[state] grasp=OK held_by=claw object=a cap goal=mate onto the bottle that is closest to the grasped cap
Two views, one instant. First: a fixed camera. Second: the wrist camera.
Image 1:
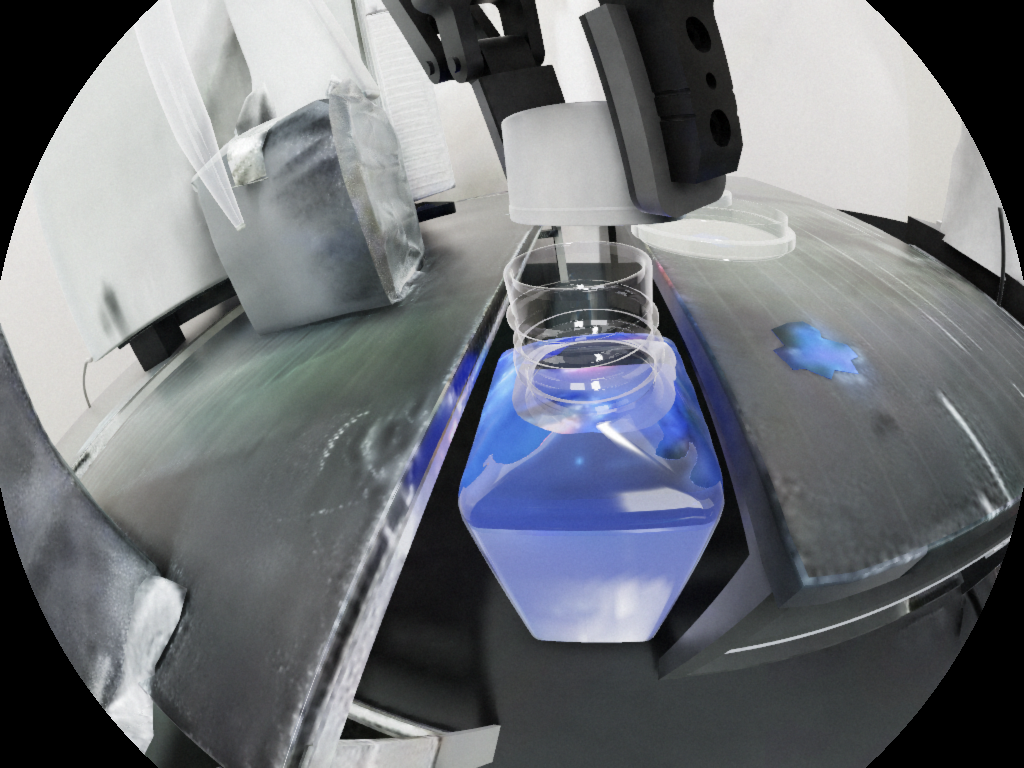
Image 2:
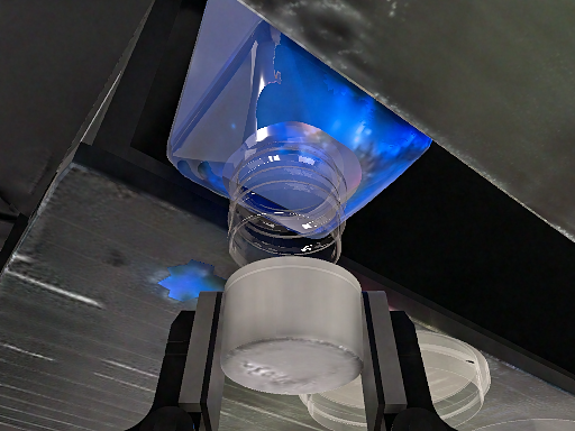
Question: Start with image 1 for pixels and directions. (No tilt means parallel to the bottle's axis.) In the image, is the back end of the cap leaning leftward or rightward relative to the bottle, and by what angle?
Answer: Rightward, 3°
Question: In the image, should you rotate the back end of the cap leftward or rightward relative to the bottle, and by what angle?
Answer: Leftward, 3°
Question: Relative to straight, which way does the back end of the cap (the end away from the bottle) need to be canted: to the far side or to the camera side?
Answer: Camera side
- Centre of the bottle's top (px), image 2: [283, 250]
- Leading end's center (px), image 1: [598, 212]
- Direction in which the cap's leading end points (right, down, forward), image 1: [0.12, 0.82, 0.55]
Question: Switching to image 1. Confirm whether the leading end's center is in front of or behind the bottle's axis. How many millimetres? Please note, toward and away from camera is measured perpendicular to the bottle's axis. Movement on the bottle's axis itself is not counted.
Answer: Behind, 8.1 mm
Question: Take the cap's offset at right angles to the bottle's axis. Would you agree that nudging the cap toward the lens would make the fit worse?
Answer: No
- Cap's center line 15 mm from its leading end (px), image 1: [593, 149]
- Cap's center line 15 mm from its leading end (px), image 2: [291, 341]
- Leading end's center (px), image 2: [292, 294]
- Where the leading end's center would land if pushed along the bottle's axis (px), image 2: [293, 270]
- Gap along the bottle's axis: 8.8 mm
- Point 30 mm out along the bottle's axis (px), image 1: [556, 124]
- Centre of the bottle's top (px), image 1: [576, 259]
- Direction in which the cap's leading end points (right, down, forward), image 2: [0.02, -0.78, 0.63]
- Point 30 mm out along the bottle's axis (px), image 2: [280, 341]
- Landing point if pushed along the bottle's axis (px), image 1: [602, 247]
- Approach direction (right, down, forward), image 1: [0.19, 0.79, 0.58]
